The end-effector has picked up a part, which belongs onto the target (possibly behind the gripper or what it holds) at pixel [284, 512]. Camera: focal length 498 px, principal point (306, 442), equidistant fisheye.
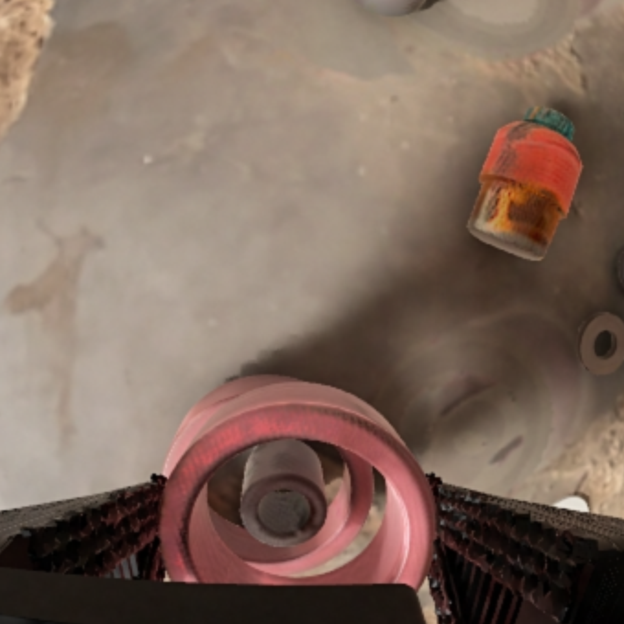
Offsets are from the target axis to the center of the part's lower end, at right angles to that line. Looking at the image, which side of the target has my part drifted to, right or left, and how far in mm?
Right, 4 mm

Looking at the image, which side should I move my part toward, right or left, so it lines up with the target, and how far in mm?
Left, 4 mm

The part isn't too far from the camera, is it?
No, it isn't.

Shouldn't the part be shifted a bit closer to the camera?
No

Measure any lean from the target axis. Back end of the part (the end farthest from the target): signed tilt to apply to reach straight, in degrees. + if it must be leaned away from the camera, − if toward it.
7°

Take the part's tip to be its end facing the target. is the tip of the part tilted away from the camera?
yes

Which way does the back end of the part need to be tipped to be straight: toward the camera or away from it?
The back end needs to be tipped away from the camera.
